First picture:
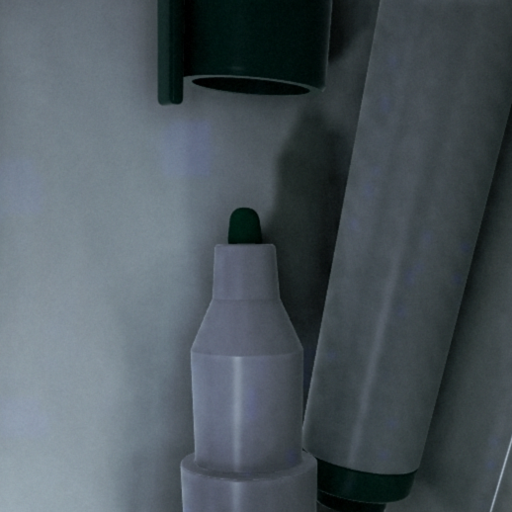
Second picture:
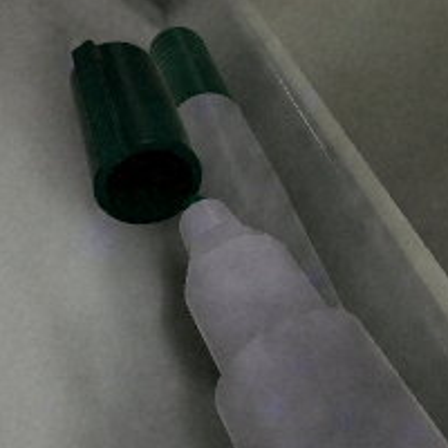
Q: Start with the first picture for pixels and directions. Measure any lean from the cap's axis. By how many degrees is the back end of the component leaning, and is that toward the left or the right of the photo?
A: 4°, toward the right.
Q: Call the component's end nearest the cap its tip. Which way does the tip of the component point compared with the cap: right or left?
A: Left
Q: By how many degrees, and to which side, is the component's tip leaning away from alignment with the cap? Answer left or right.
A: 4 degrees, left
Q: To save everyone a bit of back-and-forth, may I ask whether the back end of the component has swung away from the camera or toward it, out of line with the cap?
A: Toward
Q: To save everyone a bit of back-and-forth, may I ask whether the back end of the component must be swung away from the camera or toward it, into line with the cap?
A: Away
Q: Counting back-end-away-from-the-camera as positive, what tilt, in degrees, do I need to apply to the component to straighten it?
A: 5 degrees
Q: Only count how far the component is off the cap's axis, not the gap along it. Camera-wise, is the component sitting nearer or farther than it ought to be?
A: nearer
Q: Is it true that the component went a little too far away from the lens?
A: No
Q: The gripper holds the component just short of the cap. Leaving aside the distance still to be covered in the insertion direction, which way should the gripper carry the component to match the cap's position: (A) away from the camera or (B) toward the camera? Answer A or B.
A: A
